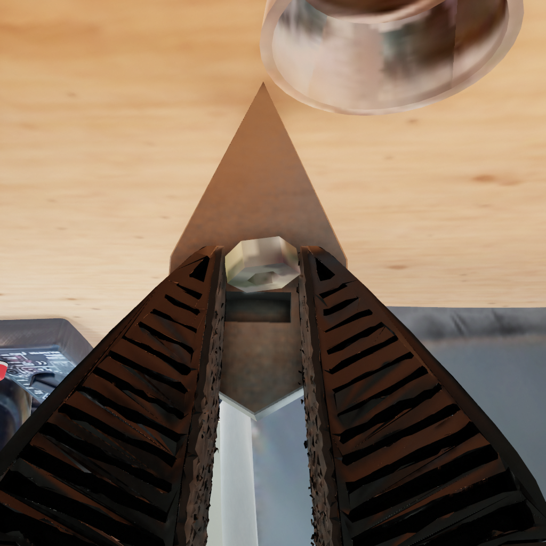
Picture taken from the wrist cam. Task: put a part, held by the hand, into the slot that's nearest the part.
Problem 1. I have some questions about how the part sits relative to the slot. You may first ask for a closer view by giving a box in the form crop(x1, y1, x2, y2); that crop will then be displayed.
crop(210, 220, 350, 360)
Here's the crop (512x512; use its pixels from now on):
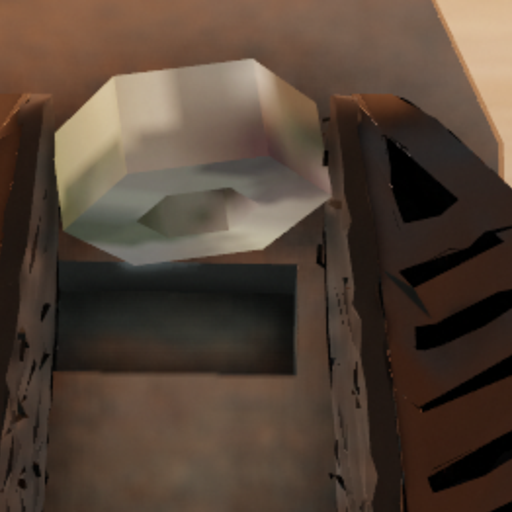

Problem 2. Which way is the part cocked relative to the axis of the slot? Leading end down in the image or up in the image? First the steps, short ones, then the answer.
Leading end at (191, 211)
10 mm back along its center line: (190, 127)
If it were straight, that would be at (187, 146)
The difference has a component of 19.8 px up in the image
At about 20.34 px/mm, that's 19.8 / 20.34 = 1.0 mm
Its tail end leans asin(1.0 / 10) = 6° that way, so its leading end points down in the image
Answer: Down

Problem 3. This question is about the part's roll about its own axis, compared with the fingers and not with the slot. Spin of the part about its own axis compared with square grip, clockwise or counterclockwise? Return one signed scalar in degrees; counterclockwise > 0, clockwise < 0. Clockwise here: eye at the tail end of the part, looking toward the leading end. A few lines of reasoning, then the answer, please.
Across its leading end, its midline runs from (111, 222) to (272, 201)
Square in the fingers, that would run from (110, 211) to (273, 212)
So it's rolled about 8° counterclockwise
Answer: 8

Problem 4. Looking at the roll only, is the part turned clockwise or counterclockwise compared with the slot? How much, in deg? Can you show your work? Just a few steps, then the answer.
Across its leading end, its midline runs from (111, 222) to (272, 201)
Matched to the slot, that would run from (110, 210) to (273, 213)
So it's rolled about 9° counterclockwise
Answer: Counterclockwise, 9°

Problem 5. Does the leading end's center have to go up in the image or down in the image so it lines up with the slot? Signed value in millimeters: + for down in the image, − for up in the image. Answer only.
-0.2
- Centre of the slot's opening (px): (172, 317)
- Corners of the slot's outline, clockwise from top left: (51, 260), (297, 264), (296, 375), (46, 371)

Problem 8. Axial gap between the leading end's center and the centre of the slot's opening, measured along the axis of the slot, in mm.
Can't tell exactly when looking along the axis: roughly 13 to 28 mm. A look from the side would help.
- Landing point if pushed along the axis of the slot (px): (199, 320)
